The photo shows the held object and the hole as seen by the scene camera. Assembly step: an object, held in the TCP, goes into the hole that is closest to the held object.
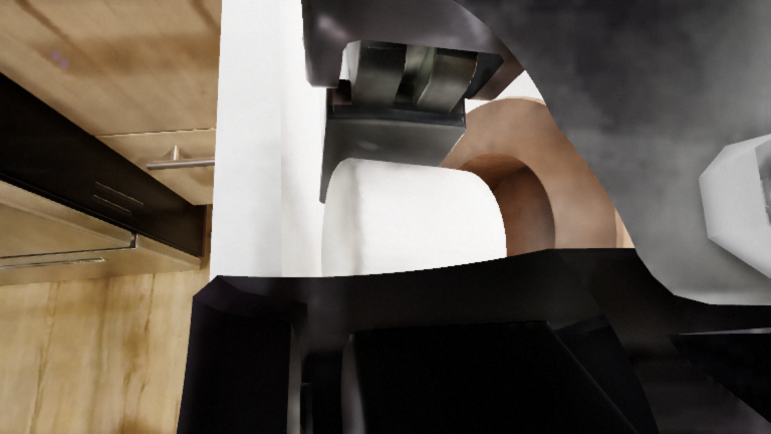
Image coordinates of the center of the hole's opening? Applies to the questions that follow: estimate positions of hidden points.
(480, 236)

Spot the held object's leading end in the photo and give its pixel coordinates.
(456, 250)

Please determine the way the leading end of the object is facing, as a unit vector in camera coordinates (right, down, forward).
[0.95, 0.05, 0.32]

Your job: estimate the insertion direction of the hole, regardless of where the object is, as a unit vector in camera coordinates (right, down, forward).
[0.88, 0.06, 0.47]

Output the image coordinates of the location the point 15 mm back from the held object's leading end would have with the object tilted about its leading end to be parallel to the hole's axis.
(388, 249)

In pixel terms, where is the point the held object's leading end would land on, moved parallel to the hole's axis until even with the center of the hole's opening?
(469, 250)

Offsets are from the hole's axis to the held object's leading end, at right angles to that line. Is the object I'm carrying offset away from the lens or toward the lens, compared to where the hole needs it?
It's offset away from the lens.

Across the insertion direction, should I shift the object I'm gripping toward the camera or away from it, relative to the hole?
I should shift it toward the camera.

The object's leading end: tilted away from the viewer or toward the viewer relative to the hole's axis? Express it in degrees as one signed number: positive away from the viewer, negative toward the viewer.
-10

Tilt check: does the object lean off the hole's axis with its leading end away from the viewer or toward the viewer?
Toward
